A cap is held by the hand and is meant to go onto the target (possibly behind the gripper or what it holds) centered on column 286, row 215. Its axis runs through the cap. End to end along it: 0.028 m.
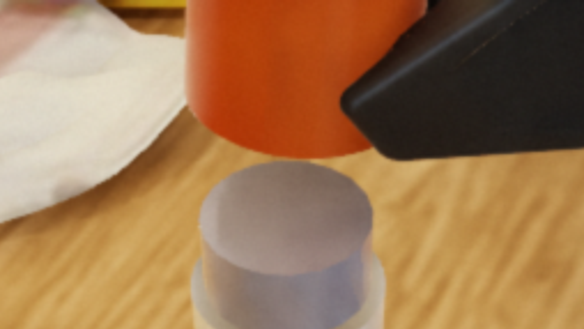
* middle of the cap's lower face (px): (298, 93)
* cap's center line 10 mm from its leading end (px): (304, 17)
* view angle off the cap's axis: 57 deg
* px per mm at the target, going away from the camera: 5.3
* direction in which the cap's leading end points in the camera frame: [-0.09, 0.74, 0.67]
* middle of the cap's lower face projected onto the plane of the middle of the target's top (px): (300, 210)
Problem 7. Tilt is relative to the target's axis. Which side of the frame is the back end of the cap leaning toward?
Right
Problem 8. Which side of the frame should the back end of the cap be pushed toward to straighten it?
Left
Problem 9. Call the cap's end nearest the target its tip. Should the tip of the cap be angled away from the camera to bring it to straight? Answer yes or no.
yes
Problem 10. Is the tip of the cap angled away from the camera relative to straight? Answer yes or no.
no
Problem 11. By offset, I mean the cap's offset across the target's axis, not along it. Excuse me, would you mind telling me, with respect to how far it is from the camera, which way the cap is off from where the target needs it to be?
Too far from the camera
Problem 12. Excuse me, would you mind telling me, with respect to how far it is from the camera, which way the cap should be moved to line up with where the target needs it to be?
Nearer the camera
